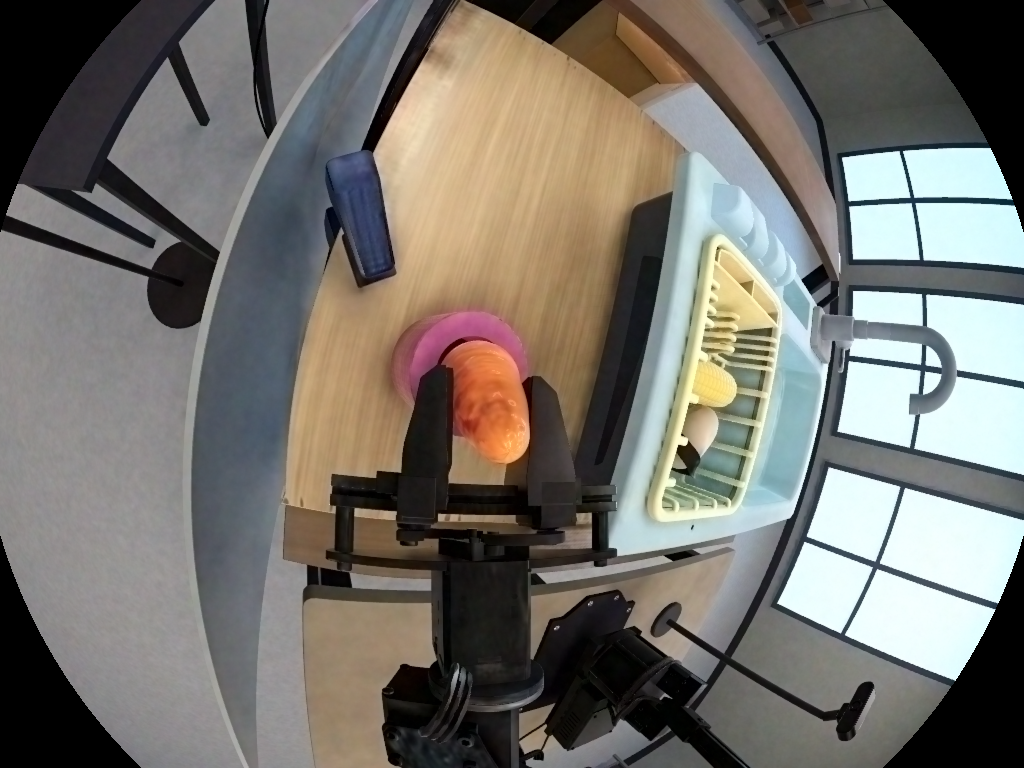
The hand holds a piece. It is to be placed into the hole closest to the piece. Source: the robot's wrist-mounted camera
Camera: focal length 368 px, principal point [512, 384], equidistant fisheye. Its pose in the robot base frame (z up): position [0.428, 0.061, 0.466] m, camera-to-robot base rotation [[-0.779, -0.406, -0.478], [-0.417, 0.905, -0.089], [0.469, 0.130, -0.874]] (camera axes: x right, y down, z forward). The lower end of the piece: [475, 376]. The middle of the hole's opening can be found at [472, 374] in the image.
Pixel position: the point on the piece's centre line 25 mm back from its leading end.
[486, 401]
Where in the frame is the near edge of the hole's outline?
[436, 364]
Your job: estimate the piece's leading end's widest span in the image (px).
76
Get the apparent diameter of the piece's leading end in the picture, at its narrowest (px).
70
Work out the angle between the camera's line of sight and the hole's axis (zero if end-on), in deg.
23
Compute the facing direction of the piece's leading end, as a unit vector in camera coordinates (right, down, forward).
[-0.24, -0.37, 0.90]
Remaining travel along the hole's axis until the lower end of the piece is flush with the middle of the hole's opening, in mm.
17.1 mm
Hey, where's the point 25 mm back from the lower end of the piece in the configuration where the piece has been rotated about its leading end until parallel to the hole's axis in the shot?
[502, 384]
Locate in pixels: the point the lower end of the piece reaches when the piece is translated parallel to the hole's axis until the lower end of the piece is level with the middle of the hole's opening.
[461, 372]
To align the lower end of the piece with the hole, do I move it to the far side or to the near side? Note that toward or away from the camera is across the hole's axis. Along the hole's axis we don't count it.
Far side
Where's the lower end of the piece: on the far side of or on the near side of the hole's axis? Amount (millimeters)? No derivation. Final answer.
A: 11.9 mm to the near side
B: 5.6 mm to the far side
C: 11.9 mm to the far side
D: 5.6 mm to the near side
D
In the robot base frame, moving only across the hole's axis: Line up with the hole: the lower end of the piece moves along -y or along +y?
-y
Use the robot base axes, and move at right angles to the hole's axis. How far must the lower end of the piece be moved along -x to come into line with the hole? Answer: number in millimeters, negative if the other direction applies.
+5.5
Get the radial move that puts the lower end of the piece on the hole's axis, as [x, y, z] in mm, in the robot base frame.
[-5.5, -1.3, 0.0]
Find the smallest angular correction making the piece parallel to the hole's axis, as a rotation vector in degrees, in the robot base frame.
[18, -5, 0]
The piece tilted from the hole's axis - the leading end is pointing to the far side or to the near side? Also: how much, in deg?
9° to the far side
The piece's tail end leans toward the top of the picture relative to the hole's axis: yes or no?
No
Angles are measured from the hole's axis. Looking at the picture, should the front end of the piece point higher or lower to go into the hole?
lower
